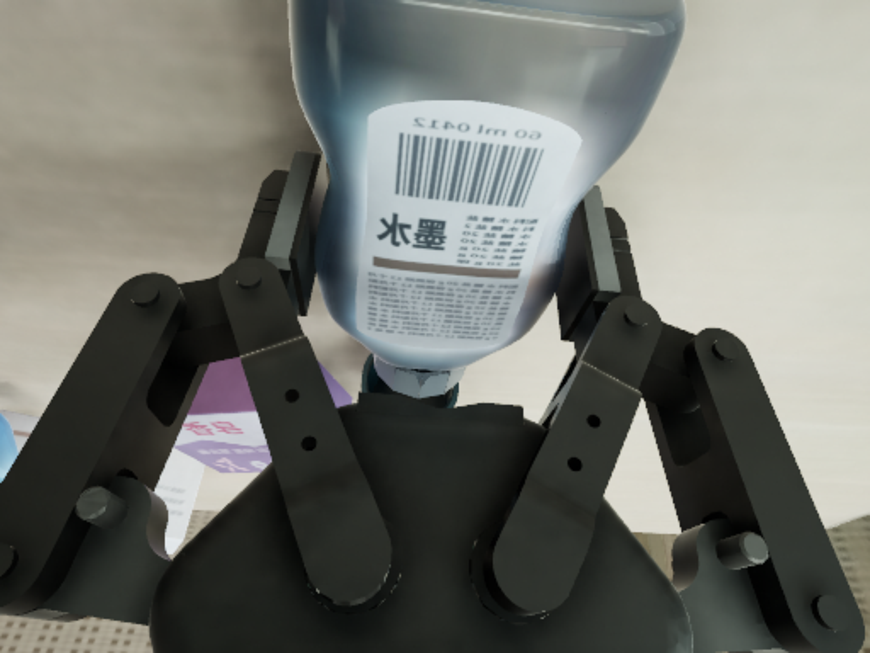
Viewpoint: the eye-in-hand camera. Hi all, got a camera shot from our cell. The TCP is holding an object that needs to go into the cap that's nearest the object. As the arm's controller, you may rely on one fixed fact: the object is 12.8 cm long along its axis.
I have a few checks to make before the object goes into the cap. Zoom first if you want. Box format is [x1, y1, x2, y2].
[170, 50, 640, 520]
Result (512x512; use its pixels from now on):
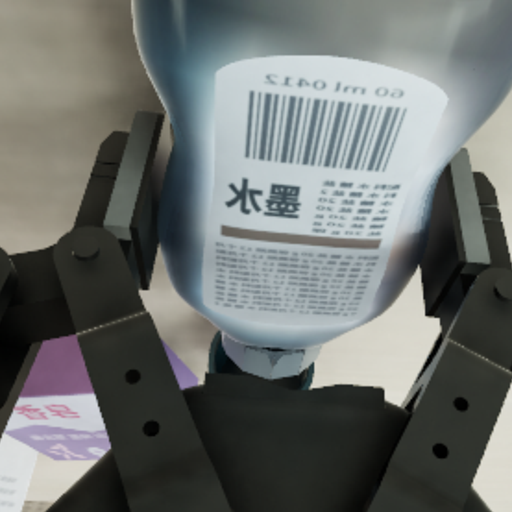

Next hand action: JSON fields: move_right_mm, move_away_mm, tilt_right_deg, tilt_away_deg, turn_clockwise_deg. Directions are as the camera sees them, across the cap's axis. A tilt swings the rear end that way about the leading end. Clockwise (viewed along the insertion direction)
{"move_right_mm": -2.2, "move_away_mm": 1.6, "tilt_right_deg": -1, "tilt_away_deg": 1, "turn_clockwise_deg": 0}

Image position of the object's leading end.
(272, 331)

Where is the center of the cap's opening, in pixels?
(261, 360)

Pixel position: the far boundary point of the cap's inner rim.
(267, 320)

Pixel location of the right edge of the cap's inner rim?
(308, 366)

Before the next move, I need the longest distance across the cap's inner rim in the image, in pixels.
93 px

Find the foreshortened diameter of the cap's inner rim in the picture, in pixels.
81 px

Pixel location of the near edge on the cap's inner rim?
(255, 403)

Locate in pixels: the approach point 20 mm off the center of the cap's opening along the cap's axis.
(265, 332)

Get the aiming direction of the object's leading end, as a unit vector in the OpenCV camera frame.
[-0.12, 0.54, 0.83]

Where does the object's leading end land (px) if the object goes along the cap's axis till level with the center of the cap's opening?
(267, 364)

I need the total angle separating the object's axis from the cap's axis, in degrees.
2°
